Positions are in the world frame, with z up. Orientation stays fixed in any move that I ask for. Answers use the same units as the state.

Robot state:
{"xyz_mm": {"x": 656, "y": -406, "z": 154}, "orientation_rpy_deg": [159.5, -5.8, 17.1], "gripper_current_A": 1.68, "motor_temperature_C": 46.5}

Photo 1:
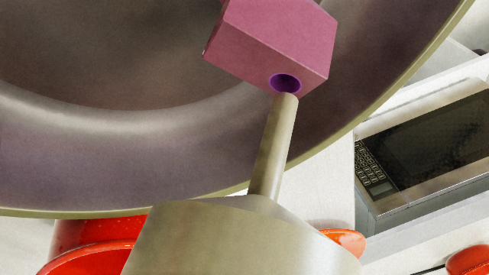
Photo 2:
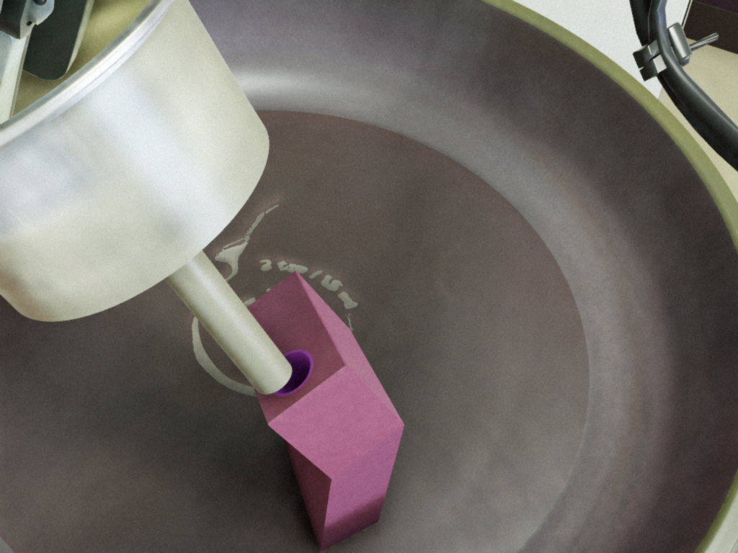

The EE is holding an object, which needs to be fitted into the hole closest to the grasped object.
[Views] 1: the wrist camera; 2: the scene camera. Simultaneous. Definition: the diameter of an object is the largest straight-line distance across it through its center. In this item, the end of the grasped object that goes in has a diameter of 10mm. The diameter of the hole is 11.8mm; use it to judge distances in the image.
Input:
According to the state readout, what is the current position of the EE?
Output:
{"x": 656, "y": -406, "z": 154}
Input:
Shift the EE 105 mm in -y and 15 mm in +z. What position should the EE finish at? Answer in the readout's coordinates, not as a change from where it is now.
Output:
{"x": 656, "y": -511, "z": 169}
